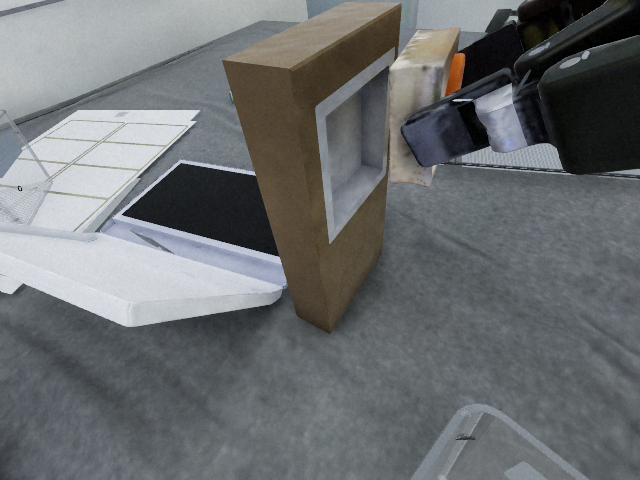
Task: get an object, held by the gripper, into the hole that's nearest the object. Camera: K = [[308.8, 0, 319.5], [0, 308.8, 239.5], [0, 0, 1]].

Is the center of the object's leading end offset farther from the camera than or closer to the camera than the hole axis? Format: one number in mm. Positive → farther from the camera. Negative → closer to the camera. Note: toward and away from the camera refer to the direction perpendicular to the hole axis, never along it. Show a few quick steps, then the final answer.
Leading end at x=402, y=108, hole at x=360, y=150
Gap along the axis ≈ 8.4 mm
Pushed straight in, it lands at x=385, y=105
Its miss has a component of 14.1 px farther from the camera
Scale that way ≈ 0.82 px/mm
Offset = 14.1 / 0.82 = 17.2 mm
Final answer: 17.2
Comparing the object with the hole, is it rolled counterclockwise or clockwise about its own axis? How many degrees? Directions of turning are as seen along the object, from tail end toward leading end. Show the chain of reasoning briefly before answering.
Across its leading end, its midline runs from x=401, y=156 to x=404, y=46
Matched to the hole, that would run from x=401, y=156 to x=404, y=46
So it's rolled about 0°
Final answer: 0°
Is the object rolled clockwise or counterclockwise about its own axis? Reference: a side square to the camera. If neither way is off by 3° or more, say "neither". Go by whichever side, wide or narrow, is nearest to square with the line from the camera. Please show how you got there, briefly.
Across its leading end, its midline runs from x=401, y=156 to x=404, y=46
Square to the camera, that would run from x=396, y=163 to x=409, y=44
So it's rolled about 24° counterclockwise
Final answer: counterclockwise
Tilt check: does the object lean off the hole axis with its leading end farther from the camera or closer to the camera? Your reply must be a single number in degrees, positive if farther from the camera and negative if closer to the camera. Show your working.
If it were straight, the object would be seen about 72° from end-on
It's seen about 78° from end-on
Its tail end leans 78 - 72 = 6° farther from the camera, so its leading end points closer to the camera
Final answer: -6
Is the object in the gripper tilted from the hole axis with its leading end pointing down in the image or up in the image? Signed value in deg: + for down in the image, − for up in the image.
8
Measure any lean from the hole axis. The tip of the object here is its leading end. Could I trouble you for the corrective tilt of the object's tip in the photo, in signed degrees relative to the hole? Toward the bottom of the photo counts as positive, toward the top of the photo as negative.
-8°
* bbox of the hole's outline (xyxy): [325, 64, 389, 229]
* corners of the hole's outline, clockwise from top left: x=325, y=116, x=389, y=64, x=382, y=170, x=334, y=229
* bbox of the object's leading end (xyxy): [388, 29, 416, 183]
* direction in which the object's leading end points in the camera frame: [-0.90, -0.18, 0.39]
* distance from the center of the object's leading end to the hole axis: 27.1 mm
